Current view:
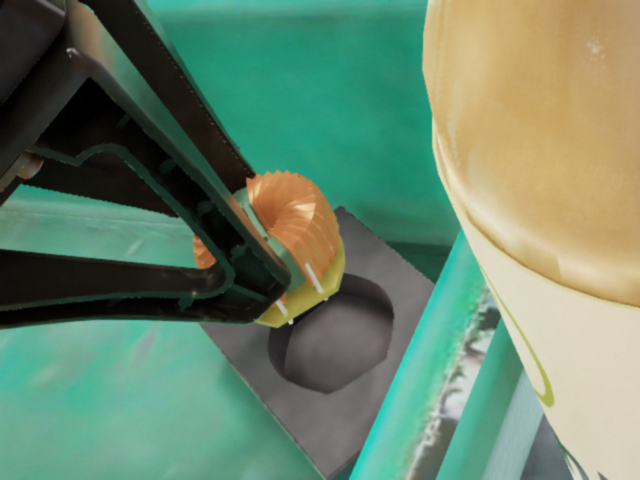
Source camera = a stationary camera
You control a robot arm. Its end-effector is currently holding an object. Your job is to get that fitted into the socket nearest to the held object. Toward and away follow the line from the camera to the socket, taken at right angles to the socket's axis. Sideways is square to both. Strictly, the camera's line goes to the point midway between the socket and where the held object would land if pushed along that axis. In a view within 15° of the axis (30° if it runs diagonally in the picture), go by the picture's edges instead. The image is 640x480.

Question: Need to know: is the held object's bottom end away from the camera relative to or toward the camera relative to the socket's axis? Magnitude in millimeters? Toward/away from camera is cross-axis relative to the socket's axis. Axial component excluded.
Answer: away, 2 mm
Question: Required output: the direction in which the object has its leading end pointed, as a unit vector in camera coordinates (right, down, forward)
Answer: [0.38, 0.64, 0.66]
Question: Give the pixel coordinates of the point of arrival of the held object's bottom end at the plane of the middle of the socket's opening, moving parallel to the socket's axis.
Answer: (321, 327)
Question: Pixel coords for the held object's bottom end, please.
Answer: (282, 264)
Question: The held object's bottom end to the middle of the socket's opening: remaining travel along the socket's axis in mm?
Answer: 23 mm
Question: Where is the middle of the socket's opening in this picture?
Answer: (329, 329)
